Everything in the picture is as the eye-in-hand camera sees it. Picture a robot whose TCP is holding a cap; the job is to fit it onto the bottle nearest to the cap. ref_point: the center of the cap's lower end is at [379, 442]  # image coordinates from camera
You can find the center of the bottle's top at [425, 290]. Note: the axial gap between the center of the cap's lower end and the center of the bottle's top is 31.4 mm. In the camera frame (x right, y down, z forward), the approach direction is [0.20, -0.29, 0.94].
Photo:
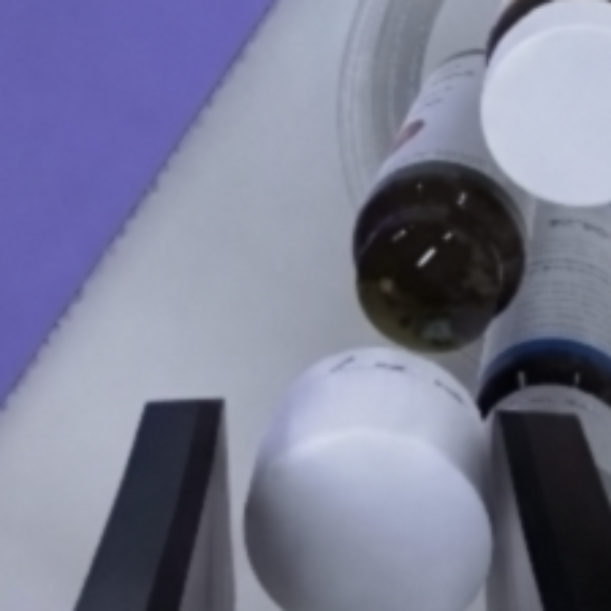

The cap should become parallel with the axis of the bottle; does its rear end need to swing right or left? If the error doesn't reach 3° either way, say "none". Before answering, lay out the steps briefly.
Leading end at [379, 442]
10 mm back along its center line: [370, 514]
If it were straight, that would be at [355, 517]
The difference has a component of 13.6 px right
At about 11.6 px/mm, that's 13.6 / 11.6 = 1.2 mm
Its rear end leans asin(1.2 / 10) = 7° that way, so its leading end points left
So: Left
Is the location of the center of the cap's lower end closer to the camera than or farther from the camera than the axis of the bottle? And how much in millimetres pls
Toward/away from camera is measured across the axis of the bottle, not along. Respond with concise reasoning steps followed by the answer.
Leading end at [379, 442], bottle at [425, 290]
Gap along the axis ≈ 31.4 mm
Pushed straight on, it lands at [430, 278]
Its miss has a component of 13.2 px closer to the camera
Scale that way ≈ 6.89 px/mm
Offset = 13.2 / 6.89 = 1.9 mm
So: 1.9 mm closer
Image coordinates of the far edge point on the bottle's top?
[407, 349]
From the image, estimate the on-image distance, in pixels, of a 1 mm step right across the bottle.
7.9
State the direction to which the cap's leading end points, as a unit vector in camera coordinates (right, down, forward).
[0.07, -0.25, 0.97]
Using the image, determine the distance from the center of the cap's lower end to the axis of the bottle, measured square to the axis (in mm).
1.9
